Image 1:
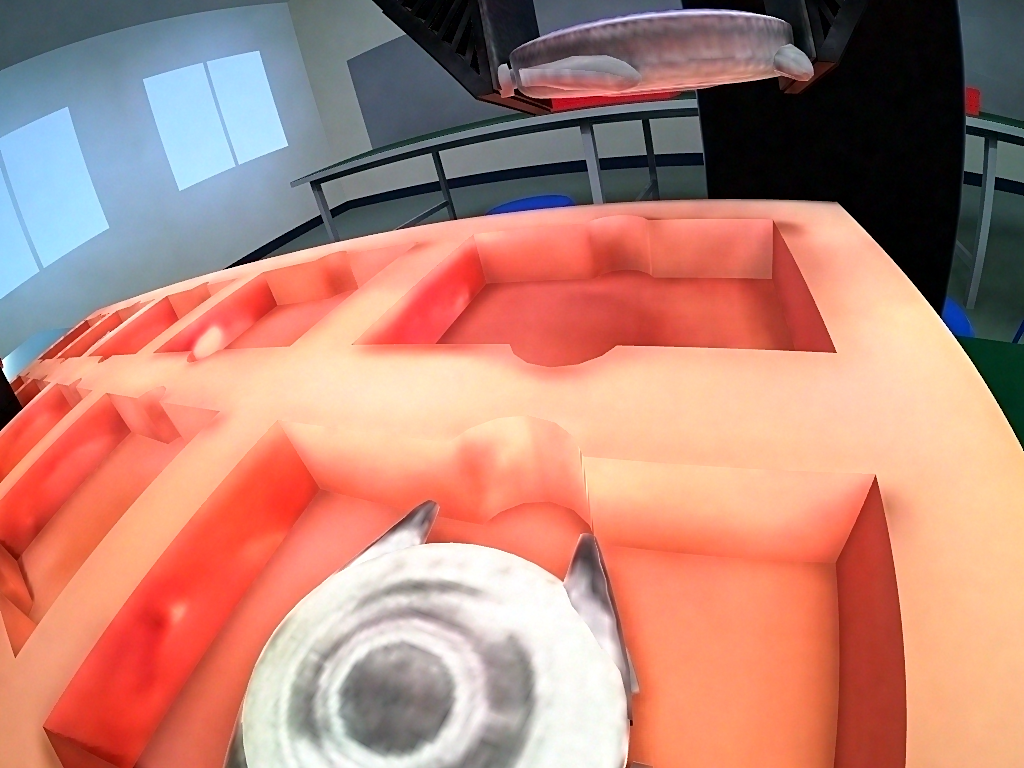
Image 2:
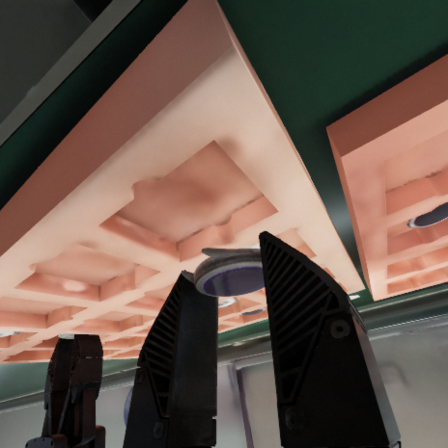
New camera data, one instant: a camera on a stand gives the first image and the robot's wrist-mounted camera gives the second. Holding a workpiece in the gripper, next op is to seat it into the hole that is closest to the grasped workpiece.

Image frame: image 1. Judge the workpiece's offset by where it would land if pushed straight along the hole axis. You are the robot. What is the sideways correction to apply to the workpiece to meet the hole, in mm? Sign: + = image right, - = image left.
-15.9 mm
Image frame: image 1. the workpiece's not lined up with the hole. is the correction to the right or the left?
to the left
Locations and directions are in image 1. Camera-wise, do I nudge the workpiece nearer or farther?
farther
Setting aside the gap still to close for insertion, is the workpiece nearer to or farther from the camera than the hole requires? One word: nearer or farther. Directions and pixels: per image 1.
nearer
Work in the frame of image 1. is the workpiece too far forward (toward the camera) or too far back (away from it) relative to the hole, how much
too far forward, 11.7 mm
